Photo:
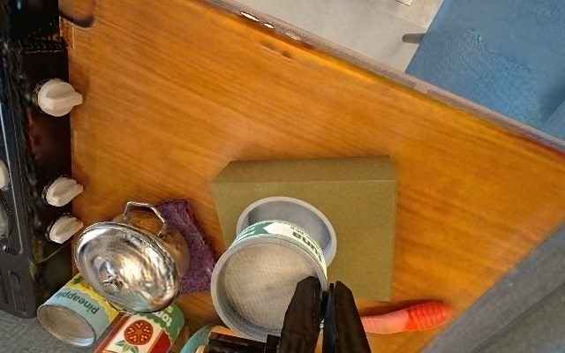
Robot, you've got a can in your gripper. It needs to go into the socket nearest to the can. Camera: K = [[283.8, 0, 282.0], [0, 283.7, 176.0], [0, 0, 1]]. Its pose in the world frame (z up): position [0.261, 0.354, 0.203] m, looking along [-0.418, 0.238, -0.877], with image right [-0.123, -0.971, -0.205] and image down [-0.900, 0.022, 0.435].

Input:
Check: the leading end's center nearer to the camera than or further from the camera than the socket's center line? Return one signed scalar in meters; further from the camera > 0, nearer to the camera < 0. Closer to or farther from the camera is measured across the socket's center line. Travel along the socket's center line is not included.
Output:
0.000
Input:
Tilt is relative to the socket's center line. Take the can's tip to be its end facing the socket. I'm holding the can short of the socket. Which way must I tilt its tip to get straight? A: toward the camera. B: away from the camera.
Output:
A
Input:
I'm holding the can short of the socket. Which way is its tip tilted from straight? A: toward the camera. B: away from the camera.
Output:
B
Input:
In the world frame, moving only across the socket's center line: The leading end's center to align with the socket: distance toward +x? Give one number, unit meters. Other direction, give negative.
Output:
0.000
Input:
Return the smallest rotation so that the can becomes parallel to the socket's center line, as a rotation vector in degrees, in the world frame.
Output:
[-6, -15, 0]
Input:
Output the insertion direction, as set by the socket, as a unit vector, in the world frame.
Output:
[0.00, 0.00, -1.00]
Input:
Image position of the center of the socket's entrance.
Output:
(284, 241)
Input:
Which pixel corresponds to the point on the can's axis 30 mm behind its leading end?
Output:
(268, 292)
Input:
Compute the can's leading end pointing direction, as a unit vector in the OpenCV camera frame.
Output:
[0.13, -0.18, 0.97]
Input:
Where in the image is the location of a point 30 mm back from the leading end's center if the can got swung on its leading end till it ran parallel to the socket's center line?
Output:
(264, 304)
